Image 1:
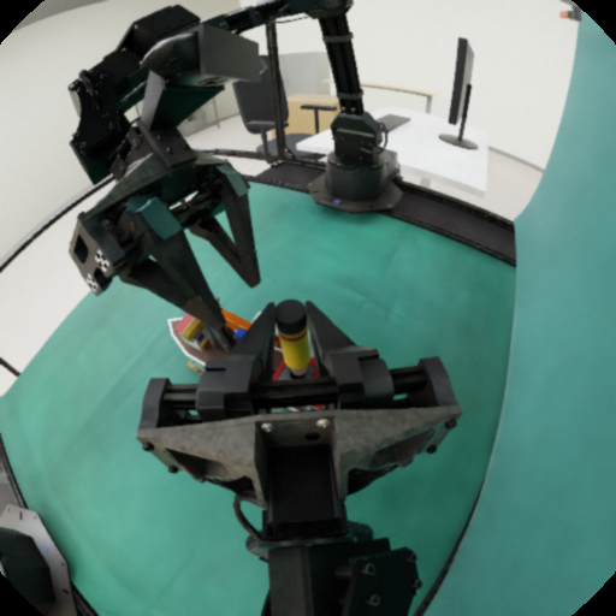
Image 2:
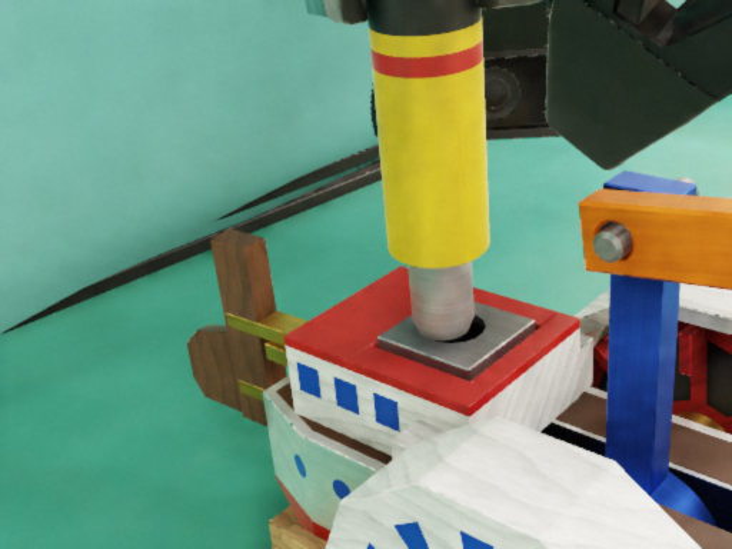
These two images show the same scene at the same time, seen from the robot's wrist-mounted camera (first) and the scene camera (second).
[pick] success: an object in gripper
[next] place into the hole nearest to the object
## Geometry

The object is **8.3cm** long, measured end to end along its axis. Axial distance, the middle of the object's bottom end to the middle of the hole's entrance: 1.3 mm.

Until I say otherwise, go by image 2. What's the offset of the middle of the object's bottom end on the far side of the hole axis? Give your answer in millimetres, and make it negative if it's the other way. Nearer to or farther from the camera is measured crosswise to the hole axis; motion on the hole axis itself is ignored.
-2.2

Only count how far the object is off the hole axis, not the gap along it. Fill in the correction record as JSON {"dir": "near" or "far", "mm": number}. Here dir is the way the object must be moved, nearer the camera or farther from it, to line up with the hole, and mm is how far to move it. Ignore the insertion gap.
{"dir": "far", "mm": 2.2}

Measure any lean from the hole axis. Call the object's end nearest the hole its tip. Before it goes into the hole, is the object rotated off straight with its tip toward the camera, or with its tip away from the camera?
It's rotated with its tip away from the camera.

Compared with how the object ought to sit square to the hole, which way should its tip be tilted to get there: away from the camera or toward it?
Toward it
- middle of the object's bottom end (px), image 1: (299, 370)
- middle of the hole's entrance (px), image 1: (297, 373)
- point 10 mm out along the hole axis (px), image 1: (296, 368)
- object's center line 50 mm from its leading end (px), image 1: (294, 338)
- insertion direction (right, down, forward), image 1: [0.04, 0.63, 0.77]
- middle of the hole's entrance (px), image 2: (452, 326)
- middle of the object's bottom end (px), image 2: (443, 326)
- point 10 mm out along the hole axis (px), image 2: (450, 288)
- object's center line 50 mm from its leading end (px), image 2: (430, 118)
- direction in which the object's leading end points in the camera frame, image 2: [0.09, 0.87, 0.48]
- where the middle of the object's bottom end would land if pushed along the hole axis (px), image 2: (444, 332)
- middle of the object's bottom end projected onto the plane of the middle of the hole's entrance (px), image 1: (299, 371)

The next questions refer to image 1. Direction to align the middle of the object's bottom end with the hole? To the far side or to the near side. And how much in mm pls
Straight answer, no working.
near side, 2.3 mm

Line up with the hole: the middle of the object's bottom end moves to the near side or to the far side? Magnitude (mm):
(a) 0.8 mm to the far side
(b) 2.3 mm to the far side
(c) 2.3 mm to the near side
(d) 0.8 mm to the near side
c
